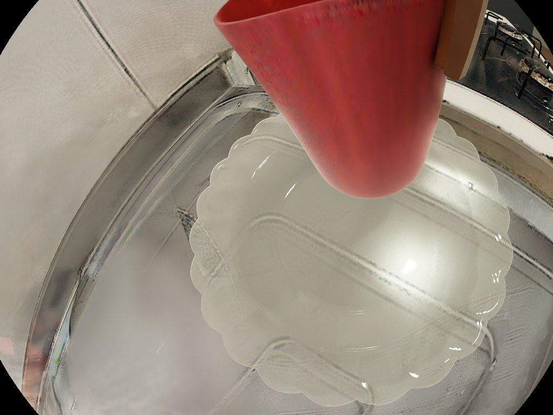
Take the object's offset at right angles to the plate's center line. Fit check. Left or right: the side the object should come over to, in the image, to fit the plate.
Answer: Left
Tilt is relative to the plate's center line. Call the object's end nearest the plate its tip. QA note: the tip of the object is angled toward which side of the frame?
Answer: Right
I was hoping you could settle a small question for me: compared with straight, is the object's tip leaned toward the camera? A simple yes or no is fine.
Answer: No
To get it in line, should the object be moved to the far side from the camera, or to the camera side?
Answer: To the camera side, 41 mm.
